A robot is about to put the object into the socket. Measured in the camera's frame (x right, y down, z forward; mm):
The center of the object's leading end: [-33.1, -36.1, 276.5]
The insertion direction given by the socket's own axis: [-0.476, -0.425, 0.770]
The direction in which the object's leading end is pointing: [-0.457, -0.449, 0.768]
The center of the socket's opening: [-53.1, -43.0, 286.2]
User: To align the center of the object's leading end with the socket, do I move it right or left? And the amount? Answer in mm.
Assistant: 12.0 mm left

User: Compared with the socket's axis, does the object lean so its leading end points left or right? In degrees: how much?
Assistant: 1° right

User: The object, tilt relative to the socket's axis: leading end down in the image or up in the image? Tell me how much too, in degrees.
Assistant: 1° up
